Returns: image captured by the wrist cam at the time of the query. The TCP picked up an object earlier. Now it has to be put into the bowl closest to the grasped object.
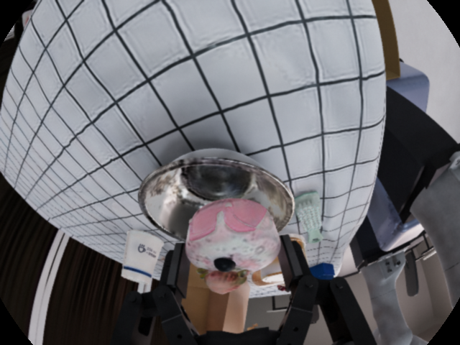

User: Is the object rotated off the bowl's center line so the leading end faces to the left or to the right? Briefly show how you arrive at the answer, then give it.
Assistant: Leading end at (233, 222)
50 mm back along its center line: (237, 281)
If it were straight, that would be at (232, 282)
The difference has a component of 4.6 px to the right
At about 1.45 px/mm, that's 4.6 / 1.45 = 3.2 mm
Its tail end leans asin(3.2 / 50) = 4° that way, so its leading end points to the left
Answer: left

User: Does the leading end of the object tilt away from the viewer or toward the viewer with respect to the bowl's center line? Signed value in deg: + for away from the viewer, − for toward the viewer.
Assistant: +5

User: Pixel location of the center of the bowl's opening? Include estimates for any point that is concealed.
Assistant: (214, 219)

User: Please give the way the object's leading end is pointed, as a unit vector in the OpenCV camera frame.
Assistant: [-0.05, -0.64, 0.77]

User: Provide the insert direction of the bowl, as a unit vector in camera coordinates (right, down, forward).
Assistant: [0.02, -0.70, 0.72]

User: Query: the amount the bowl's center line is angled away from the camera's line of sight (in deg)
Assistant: 60°

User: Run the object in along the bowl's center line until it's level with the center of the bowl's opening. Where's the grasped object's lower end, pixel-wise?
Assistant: (233, 218)
